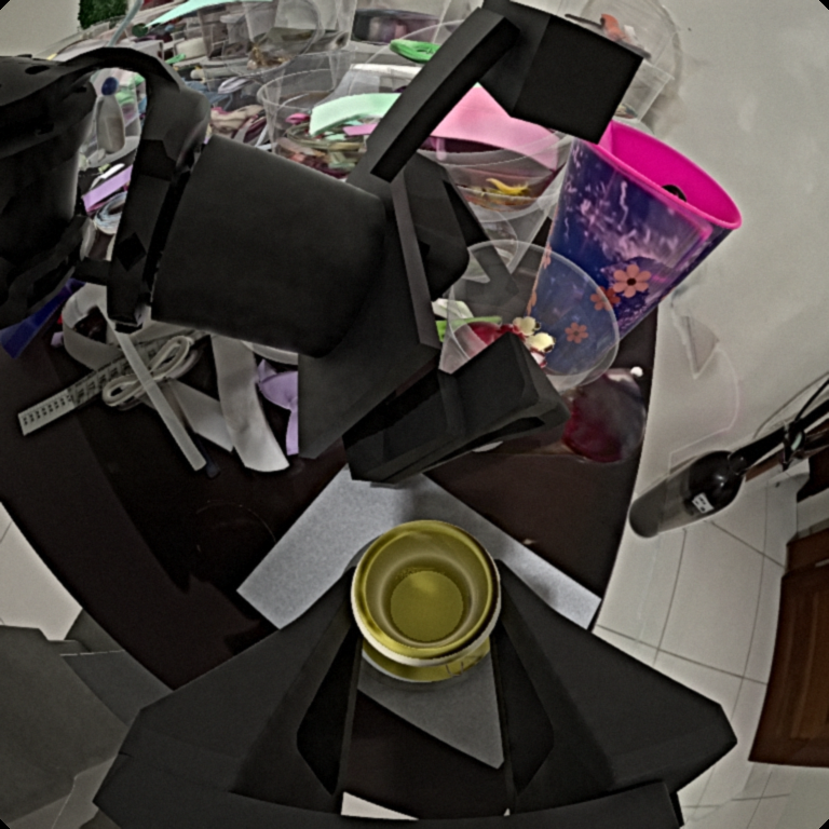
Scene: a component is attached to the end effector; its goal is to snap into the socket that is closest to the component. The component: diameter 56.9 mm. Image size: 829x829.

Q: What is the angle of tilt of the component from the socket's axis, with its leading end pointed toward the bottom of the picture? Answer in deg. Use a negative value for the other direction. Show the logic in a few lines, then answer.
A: Leading end at (426, 606)
50 mm back along its center line: (424, 594)
If it were straight, that would be at (460, 606)
The difference has a component of 12.6 px toward the top of the picture
At about 3.87 px/mm, that's 12.6 / 3.87 = 3.3 mm
Its tail end leans asin(3.3 / 50) = 4° that way, so its leading end points toward the bottom of the picture
Answer: 4

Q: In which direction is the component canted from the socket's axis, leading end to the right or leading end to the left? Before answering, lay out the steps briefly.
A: Leading end at (426, 606)
50 mm back along its center line: (424, 594)
If it were straight, that would be at (460, 606)
The difference has a component of 35.5 px to the left
At about 3.92 px/mm, that's 35.5 / 3.92 = 9.1 mm
Its tail end leans asin(9.1 / 50) = 10° that way, so its leading end points to the right
Answer: Right
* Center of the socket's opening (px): (422, 609)
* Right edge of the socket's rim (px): (495, 606)
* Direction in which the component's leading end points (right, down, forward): [0.04, 0.52, 0.85]
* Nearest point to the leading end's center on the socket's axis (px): (425, 609)
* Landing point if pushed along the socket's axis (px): (424, 606)
